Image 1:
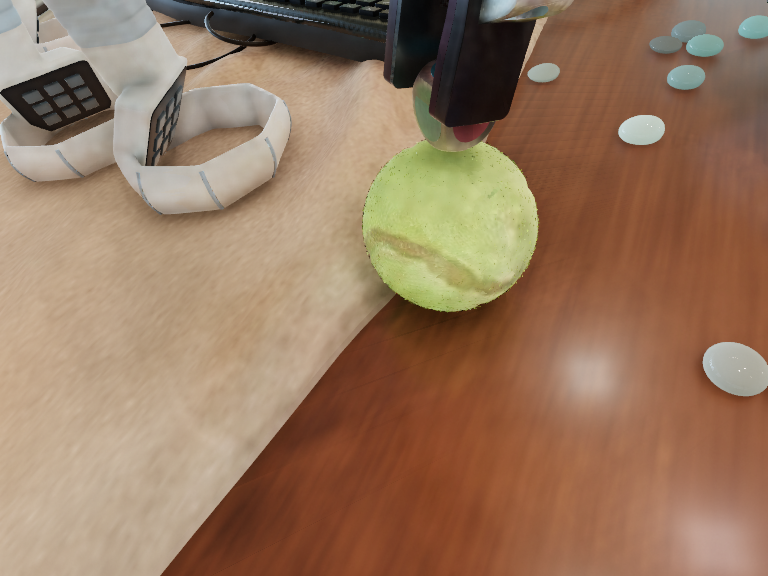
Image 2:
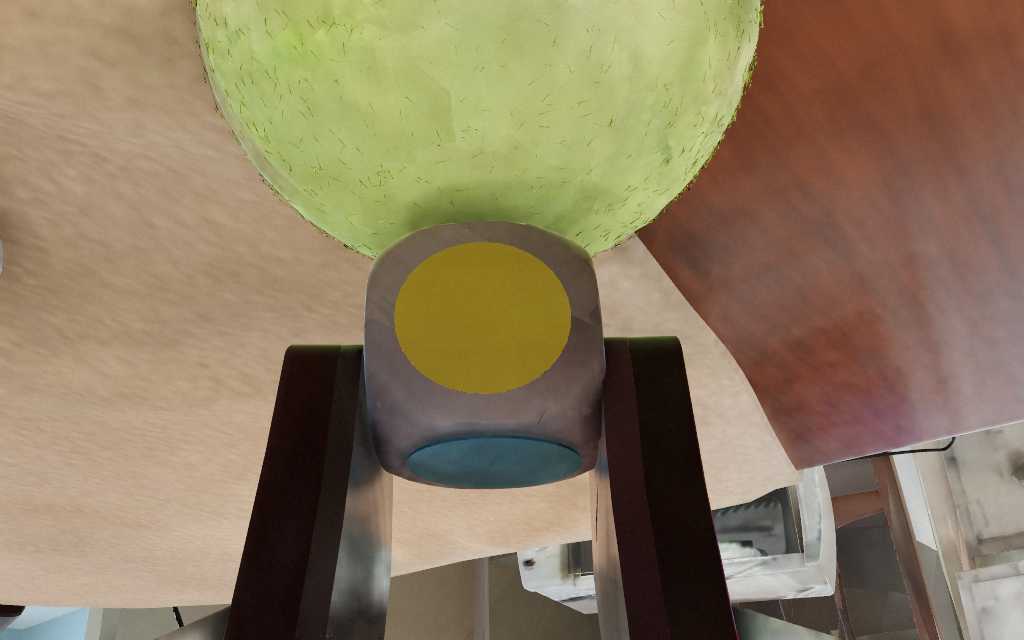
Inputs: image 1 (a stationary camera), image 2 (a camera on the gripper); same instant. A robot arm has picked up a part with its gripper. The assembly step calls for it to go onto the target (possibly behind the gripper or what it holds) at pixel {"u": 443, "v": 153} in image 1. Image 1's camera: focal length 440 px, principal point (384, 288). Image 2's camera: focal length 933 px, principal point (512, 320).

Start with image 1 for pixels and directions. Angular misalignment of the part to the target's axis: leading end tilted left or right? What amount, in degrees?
1 degree right

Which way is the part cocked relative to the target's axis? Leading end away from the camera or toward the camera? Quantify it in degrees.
0 degrees

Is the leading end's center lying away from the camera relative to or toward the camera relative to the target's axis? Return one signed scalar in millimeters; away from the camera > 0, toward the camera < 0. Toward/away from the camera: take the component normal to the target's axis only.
1.7

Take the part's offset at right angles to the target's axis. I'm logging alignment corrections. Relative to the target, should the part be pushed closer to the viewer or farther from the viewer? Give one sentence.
It should be pushed closer to the viewer.
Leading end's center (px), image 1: (453, 133)
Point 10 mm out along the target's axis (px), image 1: (442, 125)
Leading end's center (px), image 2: (484, 270)
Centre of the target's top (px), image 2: (482, 239)
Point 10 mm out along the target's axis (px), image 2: (483, 325)
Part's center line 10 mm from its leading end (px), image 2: (485, 365)
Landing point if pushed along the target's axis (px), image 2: (483, 219)
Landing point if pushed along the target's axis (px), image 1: (453, 149)

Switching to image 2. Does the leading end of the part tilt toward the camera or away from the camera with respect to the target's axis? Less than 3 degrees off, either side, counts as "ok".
ok
